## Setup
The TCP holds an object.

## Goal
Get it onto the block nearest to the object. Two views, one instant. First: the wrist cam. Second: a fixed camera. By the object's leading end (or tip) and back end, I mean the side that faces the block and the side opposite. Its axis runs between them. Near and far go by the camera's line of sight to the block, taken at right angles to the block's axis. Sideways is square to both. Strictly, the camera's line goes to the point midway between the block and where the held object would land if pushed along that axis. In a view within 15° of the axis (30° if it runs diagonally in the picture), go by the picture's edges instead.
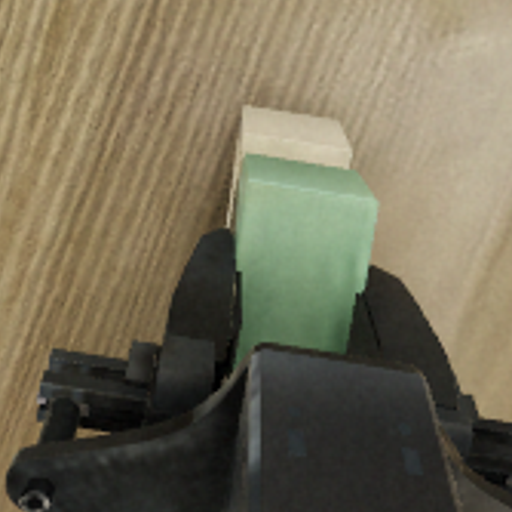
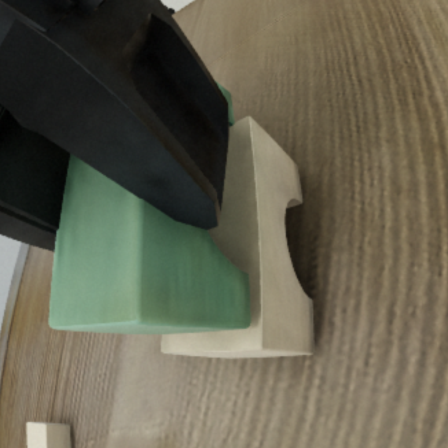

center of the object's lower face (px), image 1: (282, 272)
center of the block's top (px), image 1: (279, 251)
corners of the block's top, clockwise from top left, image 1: (241, 131), (354, 149), (316, 367), (208, 349)
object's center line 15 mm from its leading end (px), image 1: (287, 296)
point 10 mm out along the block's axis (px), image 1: (281, 268)
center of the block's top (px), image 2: (207, 227)
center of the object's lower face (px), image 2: (194, 209)
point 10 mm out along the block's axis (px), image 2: (180, 212)
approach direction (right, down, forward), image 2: [0.71, 0.28, 0.65]
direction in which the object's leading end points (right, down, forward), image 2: [0.72, 0.20, 0.67]
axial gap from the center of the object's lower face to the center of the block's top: 0.0038 m
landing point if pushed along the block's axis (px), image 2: (204, 214)
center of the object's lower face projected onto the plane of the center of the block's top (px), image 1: (282, 266)
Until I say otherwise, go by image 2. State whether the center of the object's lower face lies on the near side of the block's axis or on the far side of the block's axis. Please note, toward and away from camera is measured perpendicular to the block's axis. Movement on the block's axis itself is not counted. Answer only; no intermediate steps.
far side
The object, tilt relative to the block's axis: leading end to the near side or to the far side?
far side
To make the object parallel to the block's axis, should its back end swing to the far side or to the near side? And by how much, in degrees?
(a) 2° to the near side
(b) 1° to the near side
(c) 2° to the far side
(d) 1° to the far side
c
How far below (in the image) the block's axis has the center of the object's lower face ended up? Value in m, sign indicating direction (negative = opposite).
-0.0024
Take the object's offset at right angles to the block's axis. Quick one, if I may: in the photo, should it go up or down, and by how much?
Down, 2.4 mm
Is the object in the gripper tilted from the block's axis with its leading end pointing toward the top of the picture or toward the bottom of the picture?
up
